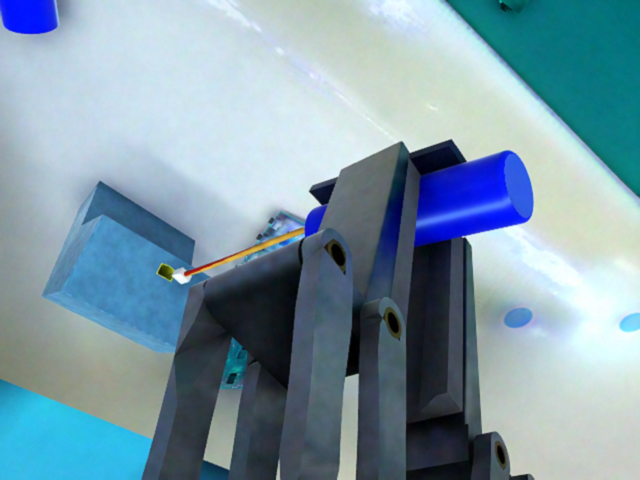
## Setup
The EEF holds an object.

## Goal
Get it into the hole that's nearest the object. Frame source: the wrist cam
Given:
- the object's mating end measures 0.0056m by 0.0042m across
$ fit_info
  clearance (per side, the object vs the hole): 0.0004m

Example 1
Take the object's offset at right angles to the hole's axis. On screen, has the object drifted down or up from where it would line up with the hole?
Down
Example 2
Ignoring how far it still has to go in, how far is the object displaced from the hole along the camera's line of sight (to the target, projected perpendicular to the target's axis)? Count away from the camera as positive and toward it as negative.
+2 mm
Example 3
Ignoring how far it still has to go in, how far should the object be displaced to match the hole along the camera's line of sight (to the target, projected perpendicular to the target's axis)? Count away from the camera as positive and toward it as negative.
-2 mm
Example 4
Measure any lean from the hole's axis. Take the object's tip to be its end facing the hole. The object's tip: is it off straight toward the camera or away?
Toward, by 11.6°.
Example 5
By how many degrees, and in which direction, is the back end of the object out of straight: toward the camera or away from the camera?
11.6°, away from the camera
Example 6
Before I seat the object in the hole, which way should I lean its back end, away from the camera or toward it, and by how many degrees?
Toward the camera, by 11.6 degrees.
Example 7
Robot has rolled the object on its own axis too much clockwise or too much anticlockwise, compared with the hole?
clockwise
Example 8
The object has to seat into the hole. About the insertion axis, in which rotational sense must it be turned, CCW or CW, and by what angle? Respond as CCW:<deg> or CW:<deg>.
CCW:10.3
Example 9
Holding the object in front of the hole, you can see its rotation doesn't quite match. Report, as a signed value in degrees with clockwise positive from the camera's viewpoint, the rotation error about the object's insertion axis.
+10.3 degrees
